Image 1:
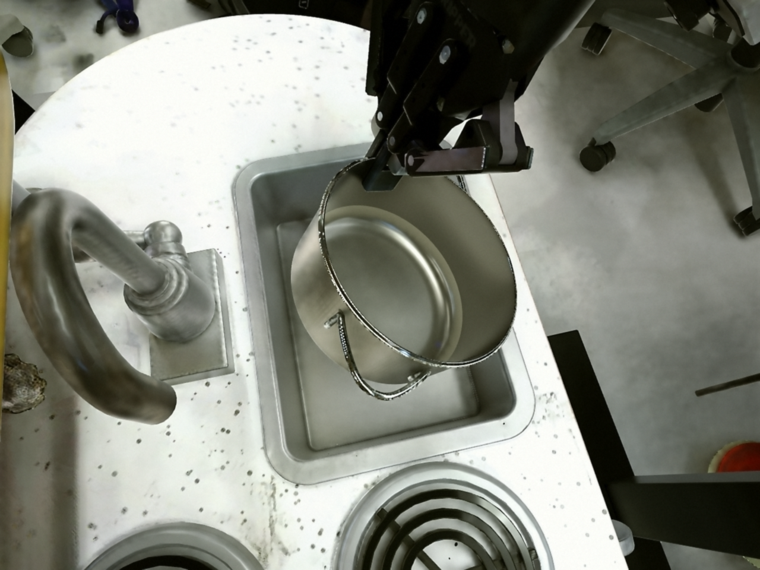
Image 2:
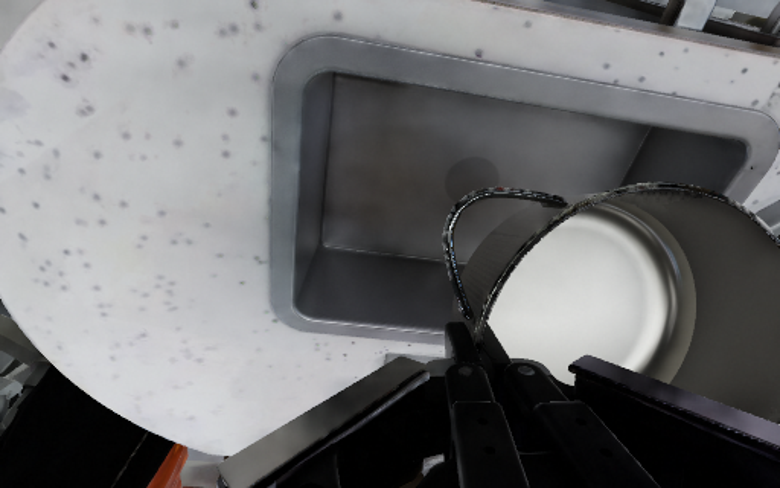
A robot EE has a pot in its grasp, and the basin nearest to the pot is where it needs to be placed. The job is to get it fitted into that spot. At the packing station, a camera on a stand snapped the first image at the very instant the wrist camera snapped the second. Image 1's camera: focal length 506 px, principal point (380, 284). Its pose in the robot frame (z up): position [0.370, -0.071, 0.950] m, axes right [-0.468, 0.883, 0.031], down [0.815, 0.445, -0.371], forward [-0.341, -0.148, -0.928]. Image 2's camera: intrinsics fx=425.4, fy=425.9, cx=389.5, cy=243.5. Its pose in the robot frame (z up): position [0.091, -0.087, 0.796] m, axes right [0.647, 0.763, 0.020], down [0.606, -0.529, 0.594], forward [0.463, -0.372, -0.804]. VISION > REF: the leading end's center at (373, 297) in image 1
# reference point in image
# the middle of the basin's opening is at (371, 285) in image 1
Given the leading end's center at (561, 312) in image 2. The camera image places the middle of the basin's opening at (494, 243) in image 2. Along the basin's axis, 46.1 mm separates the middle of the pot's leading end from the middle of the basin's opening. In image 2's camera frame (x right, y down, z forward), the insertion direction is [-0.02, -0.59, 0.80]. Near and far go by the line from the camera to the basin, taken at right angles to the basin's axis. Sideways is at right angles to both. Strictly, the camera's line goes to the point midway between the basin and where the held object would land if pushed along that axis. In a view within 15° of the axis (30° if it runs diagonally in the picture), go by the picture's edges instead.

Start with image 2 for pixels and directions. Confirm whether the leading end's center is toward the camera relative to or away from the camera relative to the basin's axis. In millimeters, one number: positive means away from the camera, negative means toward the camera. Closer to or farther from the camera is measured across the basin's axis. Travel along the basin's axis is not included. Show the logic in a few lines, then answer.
Image 2: leading end at (561, 312), basin at (494, 243)
Image 1: leading end at (373, 297), basin at (371, 285)
Let g be the gap along the axis, d the offset away from image 2's camera, and s the offset to the right in image 2
s ≈ 18.2 mm
In image 2 it looks 43.5 mm out along the axis: 0.63 g + 0.78 d - 0.04 s = 43.5
In image 1 it looks -7.7 mm out along the axis: 0.37 g - 0.72 d - 0.59 s = -7.7
Solving: g = 46.1 mm, d = 19.5 mm
Answer: 19.5
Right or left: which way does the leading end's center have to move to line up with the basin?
left
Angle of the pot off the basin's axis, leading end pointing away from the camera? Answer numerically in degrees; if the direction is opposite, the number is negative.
24
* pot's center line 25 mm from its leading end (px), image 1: (393, 281)
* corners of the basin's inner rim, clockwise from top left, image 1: (246, 176), (436, 145), (519, 414), (286, 466)
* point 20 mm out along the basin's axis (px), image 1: (371, 275)
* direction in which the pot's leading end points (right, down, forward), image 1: [-0.50, 0.42, 0.76]
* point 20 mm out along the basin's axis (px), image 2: (502, 265)
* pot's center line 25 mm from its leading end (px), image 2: (589, 328)
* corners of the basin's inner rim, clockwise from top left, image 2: (304, 66), (761, 143), (610, 351), (292, 319)
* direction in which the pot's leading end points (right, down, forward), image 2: [-0.10, -0.14, 0.99]
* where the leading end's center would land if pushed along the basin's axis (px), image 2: (534, 255)
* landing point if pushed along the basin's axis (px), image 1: (372, 319)
